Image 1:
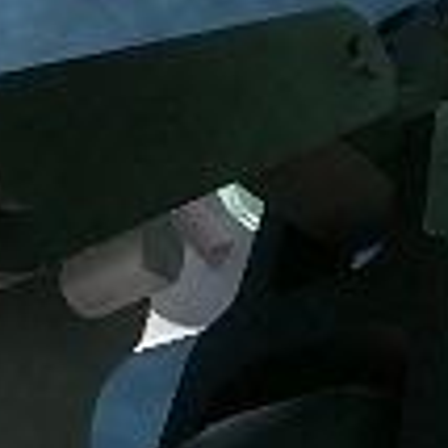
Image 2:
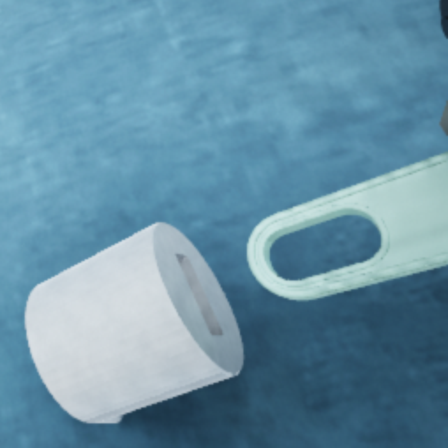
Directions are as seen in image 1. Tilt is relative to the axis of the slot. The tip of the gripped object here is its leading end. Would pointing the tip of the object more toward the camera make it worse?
Yes
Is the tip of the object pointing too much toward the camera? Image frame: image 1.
Yes
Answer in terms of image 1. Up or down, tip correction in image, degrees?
Down 3°
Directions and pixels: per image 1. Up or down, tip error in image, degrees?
Up 3°
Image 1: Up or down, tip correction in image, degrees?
Down 3°
